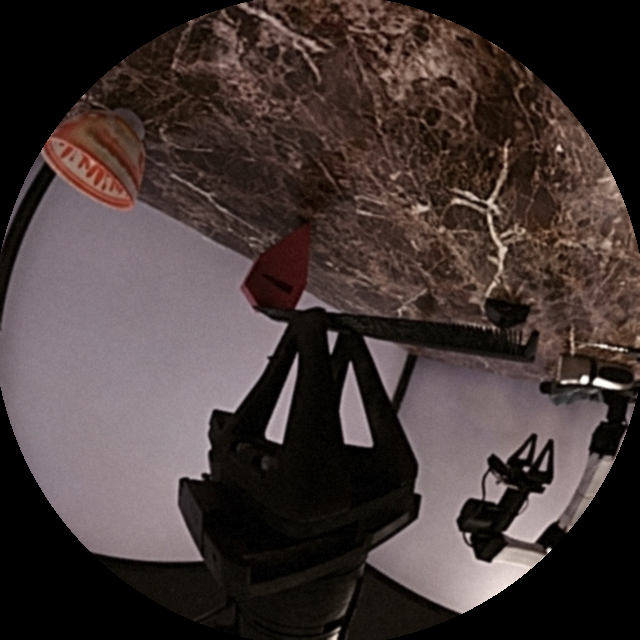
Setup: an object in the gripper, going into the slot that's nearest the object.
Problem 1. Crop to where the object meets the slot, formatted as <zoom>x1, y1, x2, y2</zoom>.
<zoom>190, 240, 330, 380</zoom>
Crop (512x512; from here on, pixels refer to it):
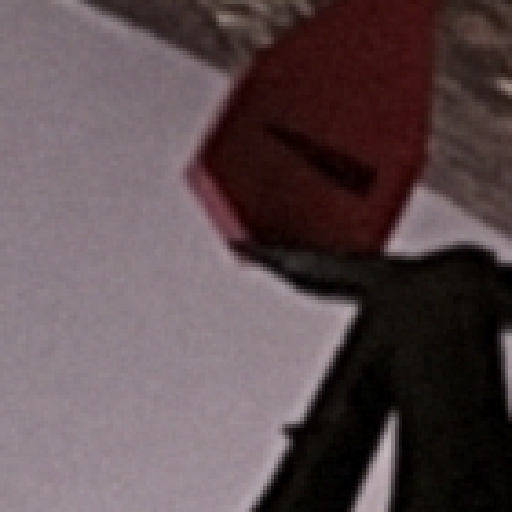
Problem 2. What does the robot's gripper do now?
Swing the object's rear end 9° left and 2° up in the image, pivoting on its leading end. Shift the object 1.14 cm right and 2.51 cm up in the image. Then slide it straight in.
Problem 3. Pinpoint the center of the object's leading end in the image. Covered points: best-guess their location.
(272, 267)
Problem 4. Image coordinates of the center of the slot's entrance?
(319, 156)
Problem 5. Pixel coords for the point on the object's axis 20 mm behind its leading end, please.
(310, 271)
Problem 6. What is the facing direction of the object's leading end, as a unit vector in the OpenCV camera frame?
[-0.59, -0.07, 0.80]
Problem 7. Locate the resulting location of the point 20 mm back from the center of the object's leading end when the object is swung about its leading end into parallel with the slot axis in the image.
(295, 268)
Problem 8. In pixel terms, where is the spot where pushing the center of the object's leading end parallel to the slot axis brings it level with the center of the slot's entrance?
(270, 267)
